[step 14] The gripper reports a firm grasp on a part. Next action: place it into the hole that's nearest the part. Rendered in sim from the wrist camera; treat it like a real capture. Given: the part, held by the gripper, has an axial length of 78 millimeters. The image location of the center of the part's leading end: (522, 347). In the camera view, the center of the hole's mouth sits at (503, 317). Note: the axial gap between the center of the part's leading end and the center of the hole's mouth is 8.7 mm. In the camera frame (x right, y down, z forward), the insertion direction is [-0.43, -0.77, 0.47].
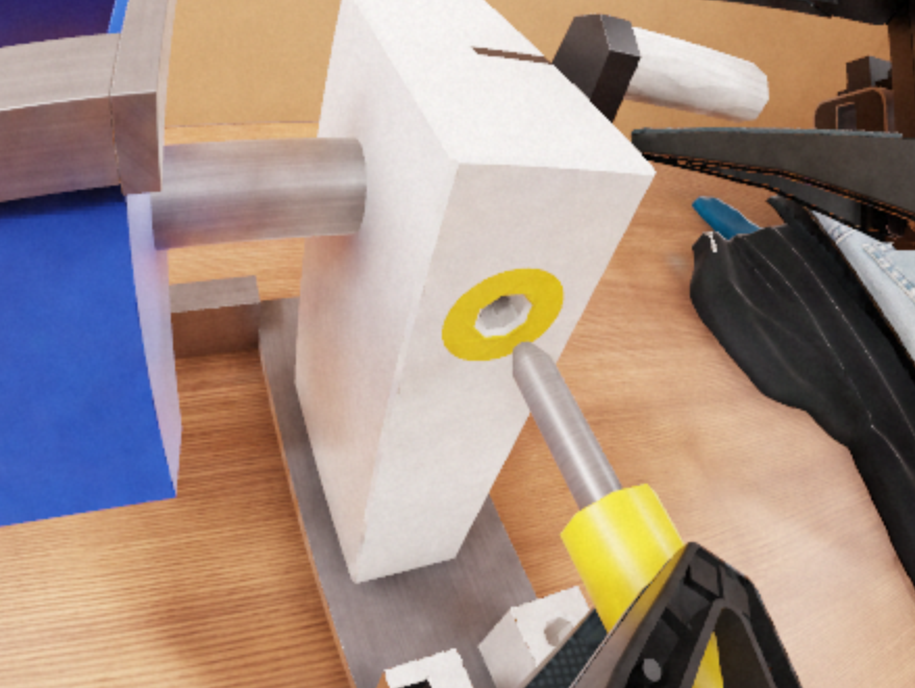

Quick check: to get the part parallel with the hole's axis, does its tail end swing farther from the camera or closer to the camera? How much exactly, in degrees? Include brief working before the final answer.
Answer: Leading end at (522, 347)
30 mm back along its center line: (591, 480)
If it were straight, that would be at (596, 481)
The difference has a component of 2.1 px closer to the camera
At about 1.94 px/mm, that's 2.1 / 1.94 = 1.1 mm
Its tail end leans asin(1.1 / 30) = 2° that way, so its leading end points farther from the camera
So: 2° farther
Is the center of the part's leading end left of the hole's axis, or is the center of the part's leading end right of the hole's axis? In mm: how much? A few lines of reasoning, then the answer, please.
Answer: Leading end at (522, 347), hole at (503, 317)
Gap along the axis ≈ 8.7 mm
Pushed straight in, it lands at (504, 315)
Its miss has a component of 1.2 px right
Scale that way ≈ 5.1 px/mm
Offset = 1.2 / 5.1 = 0.2 mm
So: 0.2 mm right
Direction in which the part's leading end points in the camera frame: [-0.40, -0.77, 0.50]
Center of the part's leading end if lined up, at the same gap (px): (521, 349)
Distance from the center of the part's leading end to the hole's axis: 0.5 mm
